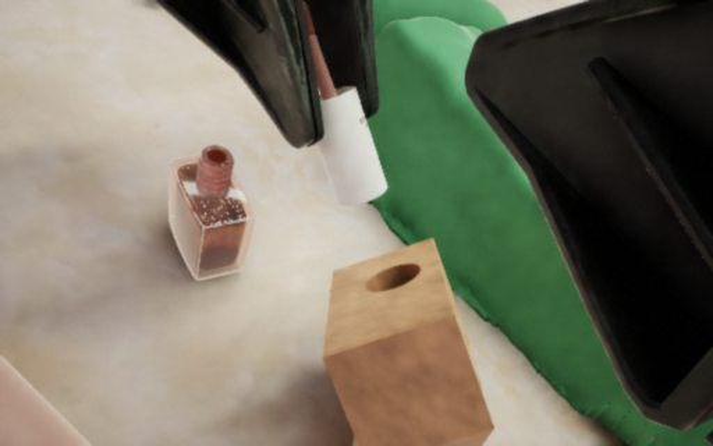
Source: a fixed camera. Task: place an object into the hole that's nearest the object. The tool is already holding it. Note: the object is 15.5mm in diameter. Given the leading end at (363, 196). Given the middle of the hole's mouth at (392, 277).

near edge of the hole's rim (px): (396, 287)
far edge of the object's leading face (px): (360, 189)
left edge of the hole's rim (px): (364, 287)
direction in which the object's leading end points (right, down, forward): [0.31, 0.90, 0.31]
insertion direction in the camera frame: [0.34, 0.90, 0.27]
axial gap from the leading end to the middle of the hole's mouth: 24.8 mm
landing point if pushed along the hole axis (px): (390, 271)
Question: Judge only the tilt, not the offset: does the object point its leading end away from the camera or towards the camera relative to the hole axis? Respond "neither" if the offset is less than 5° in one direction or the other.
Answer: neither
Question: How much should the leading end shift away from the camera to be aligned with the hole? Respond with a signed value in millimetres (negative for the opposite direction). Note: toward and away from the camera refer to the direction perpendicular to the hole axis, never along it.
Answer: -5.2
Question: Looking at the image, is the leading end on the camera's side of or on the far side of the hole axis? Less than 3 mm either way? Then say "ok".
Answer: far side
